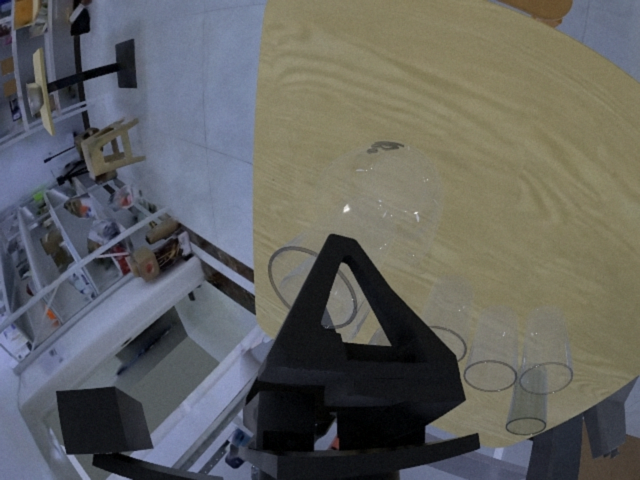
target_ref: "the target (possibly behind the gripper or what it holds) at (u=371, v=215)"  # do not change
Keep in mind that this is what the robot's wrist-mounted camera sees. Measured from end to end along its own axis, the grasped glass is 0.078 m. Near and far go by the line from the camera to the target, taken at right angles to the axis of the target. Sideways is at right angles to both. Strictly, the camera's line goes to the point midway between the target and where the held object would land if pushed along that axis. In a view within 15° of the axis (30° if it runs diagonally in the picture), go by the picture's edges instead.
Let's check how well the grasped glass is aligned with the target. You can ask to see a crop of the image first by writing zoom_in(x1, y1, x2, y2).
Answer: zoom_in(240, 110, 450, 320)
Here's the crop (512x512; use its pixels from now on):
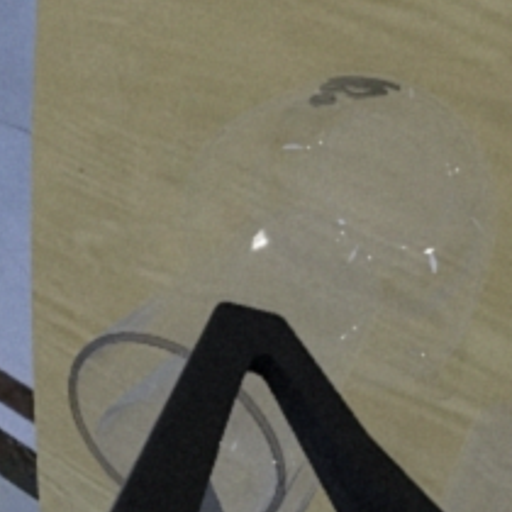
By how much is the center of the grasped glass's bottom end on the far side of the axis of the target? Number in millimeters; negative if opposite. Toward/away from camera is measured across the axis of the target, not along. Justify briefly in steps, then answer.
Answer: Leading end at (306, 278), target at (320, 258)
Gap along the axis ≈ 2.5 mm
Pushed straight in, it lands at (310, 274)
Its miss has a component of 18.9 px farther from the camera
Scale that way ≈ 2.73 px/mm
Offset = 18.9 / 2.73 = 6.9 mm
Answer: 6.9
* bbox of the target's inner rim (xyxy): [187, 106, 474, 386]
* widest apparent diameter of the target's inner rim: 310 px
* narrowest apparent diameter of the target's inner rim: 255 px
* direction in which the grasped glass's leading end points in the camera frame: [0.50, -0.50, 0.71]
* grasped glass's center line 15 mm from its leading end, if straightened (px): (286, 302)
